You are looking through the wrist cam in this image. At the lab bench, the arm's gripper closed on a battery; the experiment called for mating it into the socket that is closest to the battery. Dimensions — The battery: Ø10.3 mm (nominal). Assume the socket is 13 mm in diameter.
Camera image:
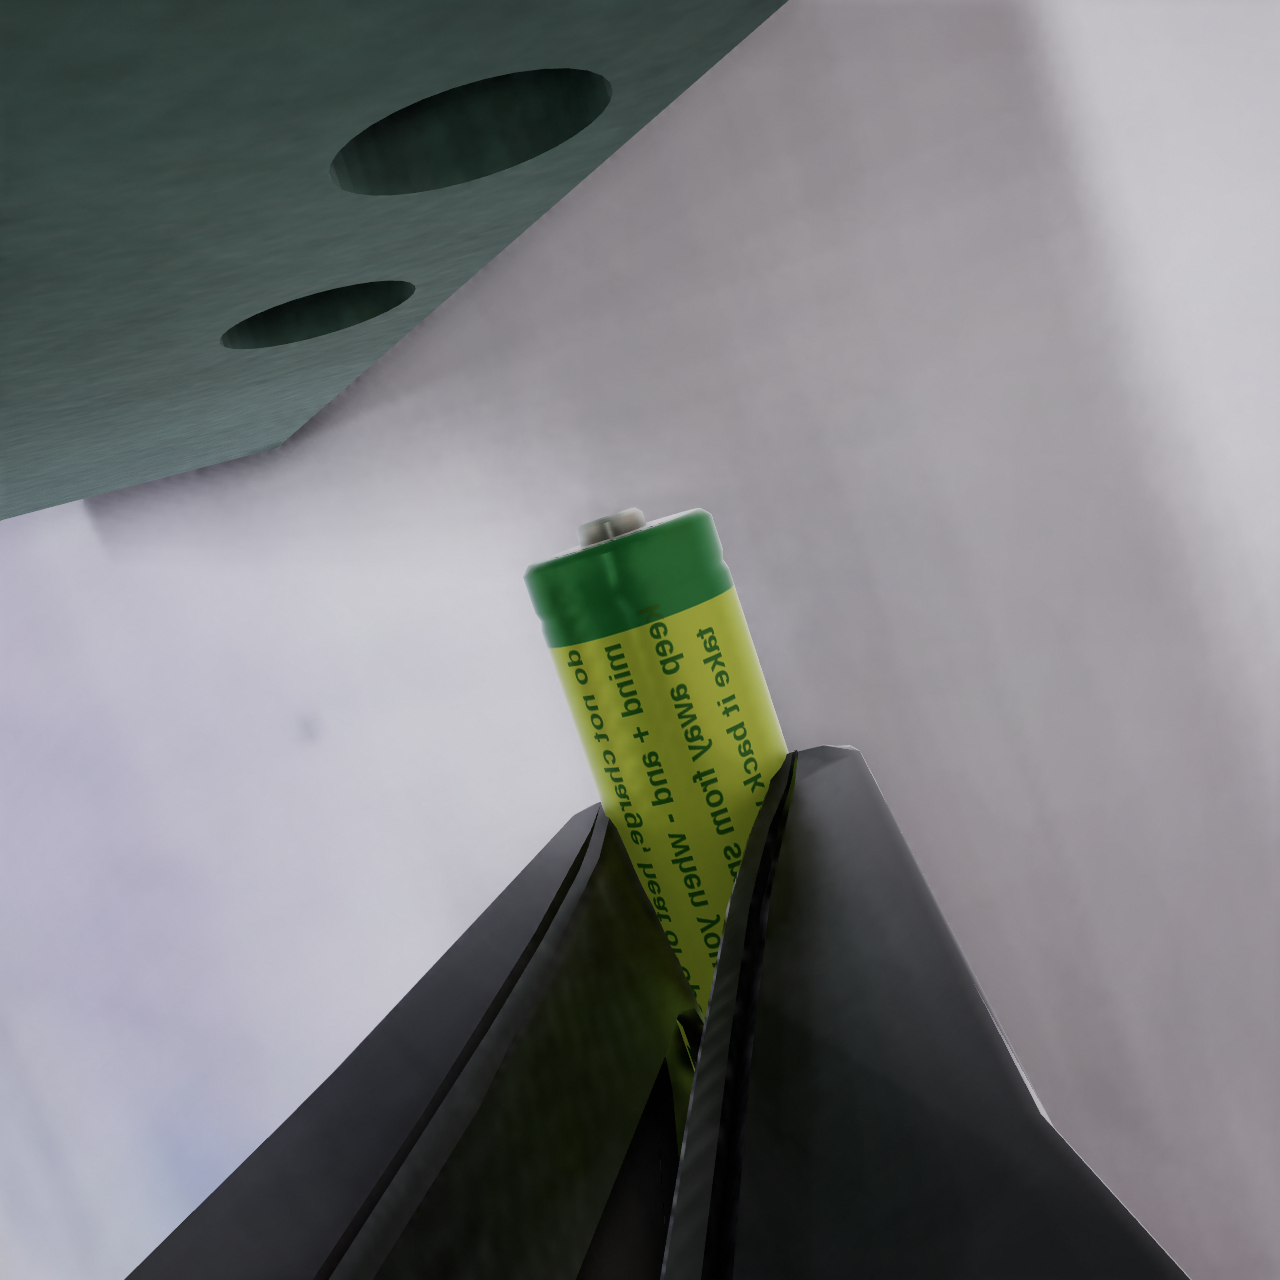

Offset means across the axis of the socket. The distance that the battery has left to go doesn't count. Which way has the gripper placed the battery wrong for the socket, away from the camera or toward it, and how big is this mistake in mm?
Away from the camera, 6.7 mm.
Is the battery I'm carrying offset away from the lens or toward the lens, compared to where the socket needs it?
It's offset away from the lens.
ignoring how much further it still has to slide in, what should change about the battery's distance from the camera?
make it closer
